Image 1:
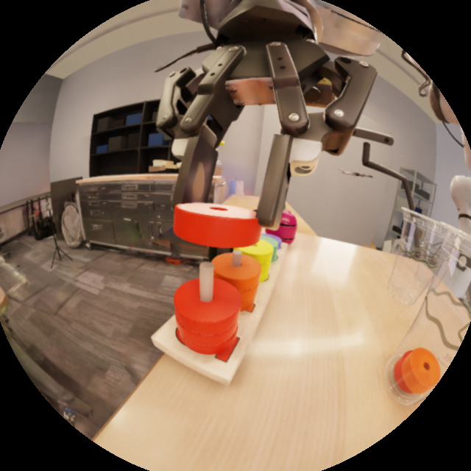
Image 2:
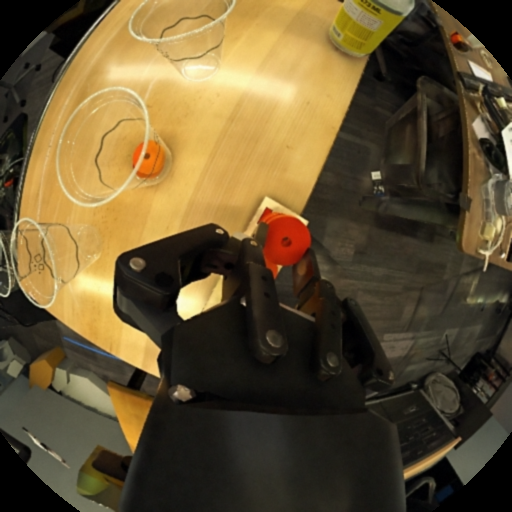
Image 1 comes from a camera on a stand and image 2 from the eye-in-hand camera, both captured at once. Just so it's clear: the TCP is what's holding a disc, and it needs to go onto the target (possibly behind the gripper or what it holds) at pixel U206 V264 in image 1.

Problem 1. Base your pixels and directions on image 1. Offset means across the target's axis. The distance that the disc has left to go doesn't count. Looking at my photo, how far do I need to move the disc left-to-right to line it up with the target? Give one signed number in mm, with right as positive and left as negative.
-3.8 mm
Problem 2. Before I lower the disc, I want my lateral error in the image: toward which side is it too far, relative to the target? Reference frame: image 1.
The right.
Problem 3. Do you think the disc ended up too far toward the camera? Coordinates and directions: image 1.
Yes
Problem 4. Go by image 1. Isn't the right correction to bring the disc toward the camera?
No
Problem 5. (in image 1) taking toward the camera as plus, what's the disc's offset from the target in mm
+1.5 mm
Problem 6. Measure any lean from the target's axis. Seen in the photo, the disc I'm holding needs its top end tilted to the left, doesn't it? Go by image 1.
Yes
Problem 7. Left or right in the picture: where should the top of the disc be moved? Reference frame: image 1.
Left
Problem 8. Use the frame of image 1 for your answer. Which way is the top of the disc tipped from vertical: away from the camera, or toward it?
away
